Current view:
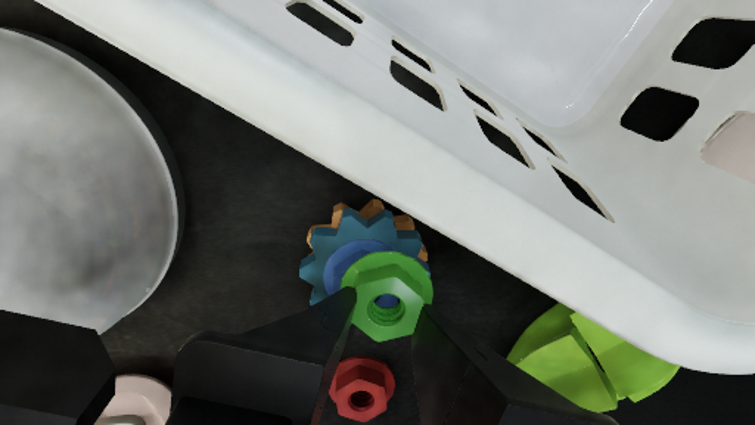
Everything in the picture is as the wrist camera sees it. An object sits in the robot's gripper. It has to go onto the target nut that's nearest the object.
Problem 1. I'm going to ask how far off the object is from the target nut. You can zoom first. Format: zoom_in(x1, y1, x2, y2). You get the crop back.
zoom_in(240, 190, 430, 380)
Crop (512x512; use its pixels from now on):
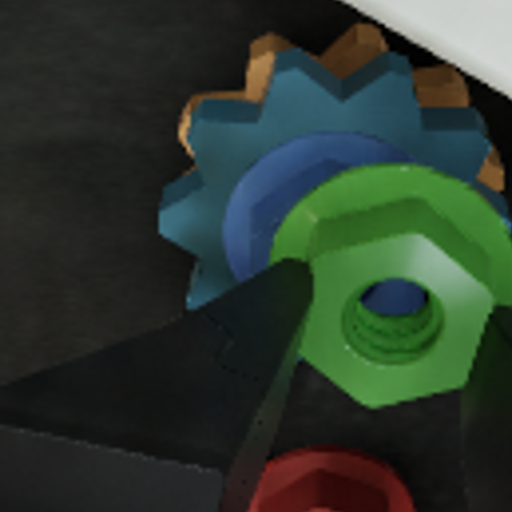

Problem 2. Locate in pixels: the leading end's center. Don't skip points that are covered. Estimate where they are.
(392, 272)

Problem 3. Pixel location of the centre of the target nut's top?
(336, 275)

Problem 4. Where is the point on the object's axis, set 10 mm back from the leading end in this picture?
(392, 313)

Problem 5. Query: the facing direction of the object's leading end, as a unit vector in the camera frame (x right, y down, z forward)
[0.02, -0.37, 0.93]

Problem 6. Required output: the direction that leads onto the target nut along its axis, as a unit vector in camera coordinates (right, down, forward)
[-0.04, -0.37, 0.93]

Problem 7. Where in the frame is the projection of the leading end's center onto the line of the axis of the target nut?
(337, 299)

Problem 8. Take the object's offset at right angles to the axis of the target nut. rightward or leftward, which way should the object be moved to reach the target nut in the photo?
leftward

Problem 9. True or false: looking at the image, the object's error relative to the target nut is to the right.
True

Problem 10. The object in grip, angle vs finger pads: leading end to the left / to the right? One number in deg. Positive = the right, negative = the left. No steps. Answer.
0

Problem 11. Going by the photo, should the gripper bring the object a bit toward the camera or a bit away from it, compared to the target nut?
A bit away from the camera, 3.7 mm.

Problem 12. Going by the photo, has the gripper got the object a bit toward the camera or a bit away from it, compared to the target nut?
A bit toward the camera, 3.7 mm.

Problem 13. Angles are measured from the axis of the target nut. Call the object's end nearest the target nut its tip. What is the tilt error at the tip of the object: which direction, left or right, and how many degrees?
Right, 3°

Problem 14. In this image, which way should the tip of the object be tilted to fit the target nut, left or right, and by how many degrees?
Left, 3 degrees
